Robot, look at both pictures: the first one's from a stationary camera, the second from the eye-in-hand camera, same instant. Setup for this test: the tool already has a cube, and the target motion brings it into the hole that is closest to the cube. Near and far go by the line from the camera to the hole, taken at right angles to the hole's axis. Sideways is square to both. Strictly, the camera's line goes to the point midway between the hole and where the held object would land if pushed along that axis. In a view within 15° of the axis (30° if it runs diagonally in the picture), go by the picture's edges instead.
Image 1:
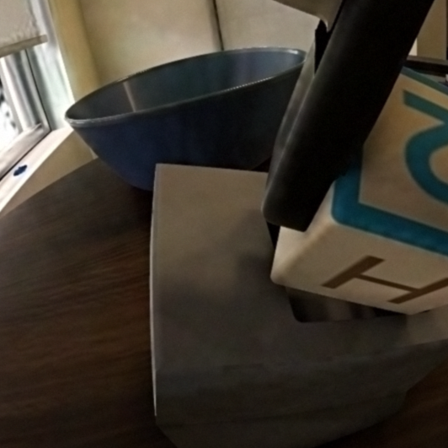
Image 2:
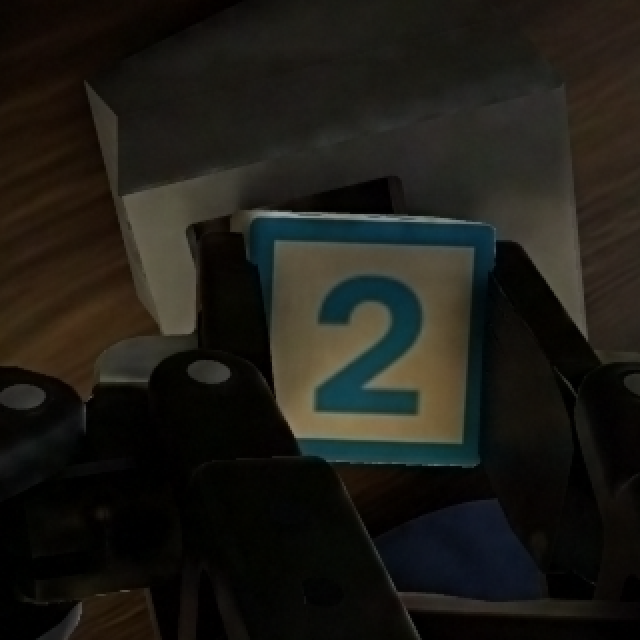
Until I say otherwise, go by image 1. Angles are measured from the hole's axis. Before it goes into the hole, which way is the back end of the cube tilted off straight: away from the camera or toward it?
The back end is tilted 23.5° toward the camera.
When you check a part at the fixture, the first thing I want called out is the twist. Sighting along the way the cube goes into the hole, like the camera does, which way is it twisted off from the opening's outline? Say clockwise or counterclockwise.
clockwise
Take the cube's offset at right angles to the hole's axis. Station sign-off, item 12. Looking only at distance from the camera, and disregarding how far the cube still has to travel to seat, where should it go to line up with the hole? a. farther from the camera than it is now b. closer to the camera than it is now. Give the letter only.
a
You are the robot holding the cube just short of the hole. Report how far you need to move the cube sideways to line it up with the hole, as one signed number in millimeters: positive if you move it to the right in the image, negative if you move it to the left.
+1 mm
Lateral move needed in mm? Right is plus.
1 mm
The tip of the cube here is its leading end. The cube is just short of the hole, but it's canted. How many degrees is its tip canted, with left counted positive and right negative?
+11.6°
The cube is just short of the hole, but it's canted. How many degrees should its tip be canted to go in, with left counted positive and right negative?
-11.6°
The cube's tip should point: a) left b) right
b
